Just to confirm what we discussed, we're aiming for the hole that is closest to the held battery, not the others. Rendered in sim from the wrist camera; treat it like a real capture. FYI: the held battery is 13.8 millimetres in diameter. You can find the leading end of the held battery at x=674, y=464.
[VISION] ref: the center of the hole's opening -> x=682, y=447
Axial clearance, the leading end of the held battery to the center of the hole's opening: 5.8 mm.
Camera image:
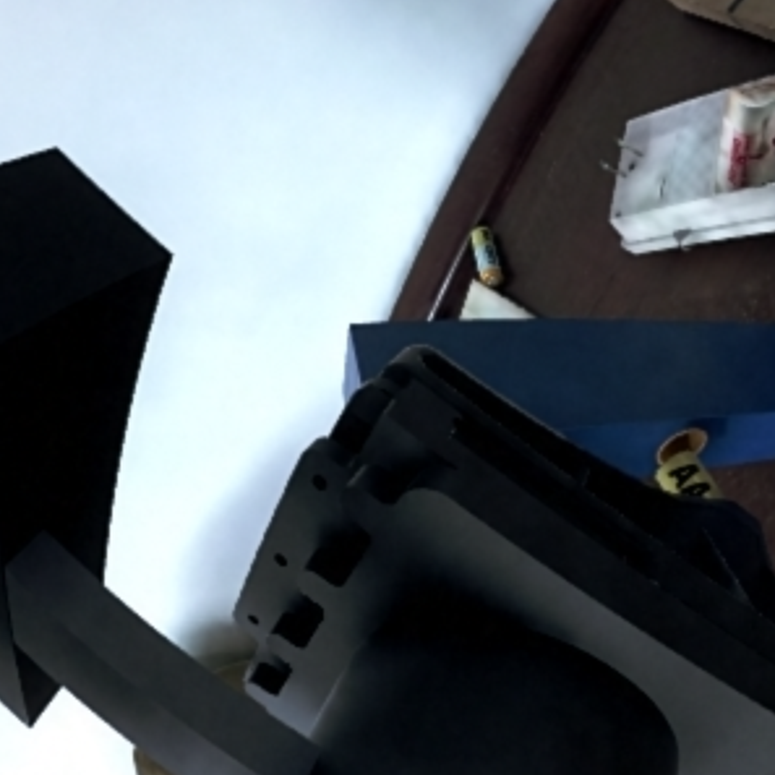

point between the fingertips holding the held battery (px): x=723, y=528
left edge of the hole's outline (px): x=660, y=460
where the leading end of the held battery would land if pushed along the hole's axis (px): x=666, y=450

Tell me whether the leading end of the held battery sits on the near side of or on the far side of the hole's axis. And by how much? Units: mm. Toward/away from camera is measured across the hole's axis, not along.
near side, 3.8 mm

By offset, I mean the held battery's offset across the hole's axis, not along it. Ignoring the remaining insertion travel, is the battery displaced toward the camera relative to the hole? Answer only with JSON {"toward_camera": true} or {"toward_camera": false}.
{"toward_camera": true}

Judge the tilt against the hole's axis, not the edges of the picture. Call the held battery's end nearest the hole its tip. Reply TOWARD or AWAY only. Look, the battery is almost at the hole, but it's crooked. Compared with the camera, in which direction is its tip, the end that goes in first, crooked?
TOWARD

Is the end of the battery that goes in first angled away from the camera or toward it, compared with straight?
toward
